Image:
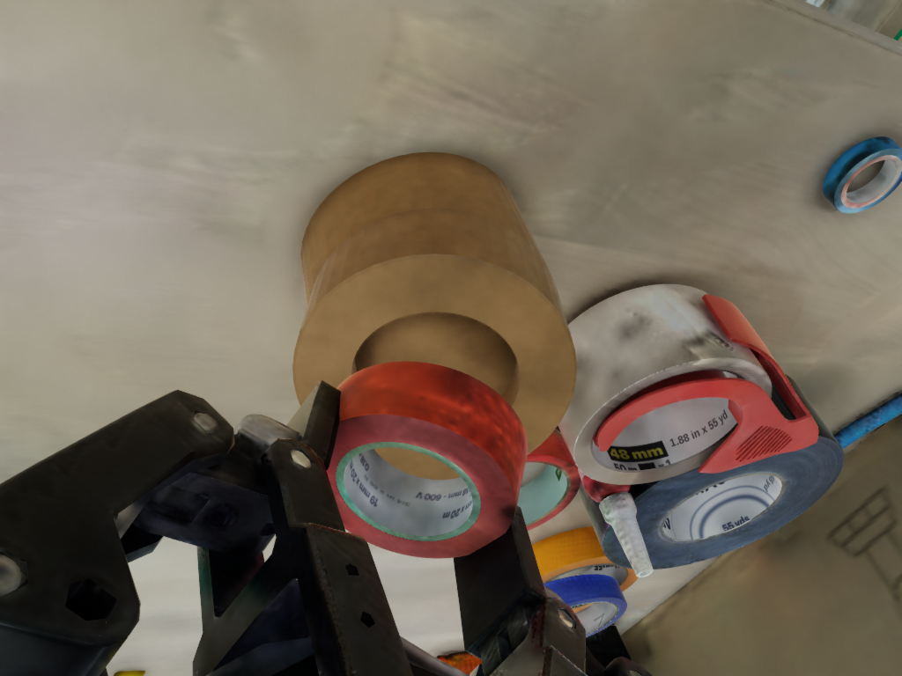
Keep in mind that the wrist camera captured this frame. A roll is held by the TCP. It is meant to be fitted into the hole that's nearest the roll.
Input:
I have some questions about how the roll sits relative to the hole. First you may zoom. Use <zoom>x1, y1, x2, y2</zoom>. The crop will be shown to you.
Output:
<zoom>260, 170, 660, 570</zoom>
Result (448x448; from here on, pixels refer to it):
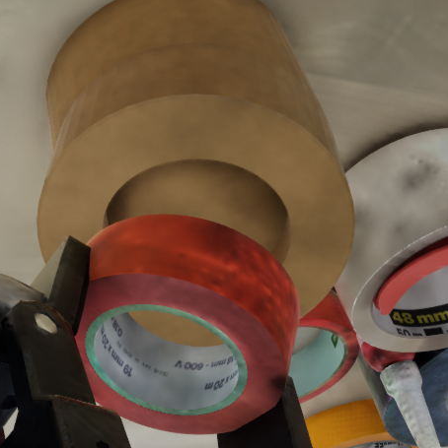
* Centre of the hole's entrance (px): [196, 237]
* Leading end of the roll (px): [186, 298]
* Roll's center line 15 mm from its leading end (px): [171, 347]
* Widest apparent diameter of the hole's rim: 189 px
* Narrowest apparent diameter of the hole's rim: 148 px
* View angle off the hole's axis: 36.9 degrees
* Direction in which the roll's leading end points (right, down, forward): [0.18, -0.60, 0.78]
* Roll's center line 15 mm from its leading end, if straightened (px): [185, 344]
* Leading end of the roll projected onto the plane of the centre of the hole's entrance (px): [187, 202]

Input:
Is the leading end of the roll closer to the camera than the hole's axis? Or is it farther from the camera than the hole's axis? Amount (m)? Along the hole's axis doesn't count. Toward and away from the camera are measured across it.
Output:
Closer, 0.0122 m

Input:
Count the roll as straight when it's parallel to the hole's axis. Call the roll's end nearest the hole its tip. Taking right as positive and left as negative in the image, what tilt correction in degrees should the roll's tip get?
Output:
-11.5°

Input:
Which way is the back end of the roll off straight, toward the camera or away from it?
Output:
Away from the camera, by 4.8°.

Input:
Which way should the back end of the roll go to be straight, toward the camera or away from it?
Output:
Toward the camera, by 4.8°.

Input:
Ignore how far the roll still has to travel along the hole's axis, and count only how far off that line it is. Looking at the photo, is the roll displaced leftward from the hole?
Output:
Yes
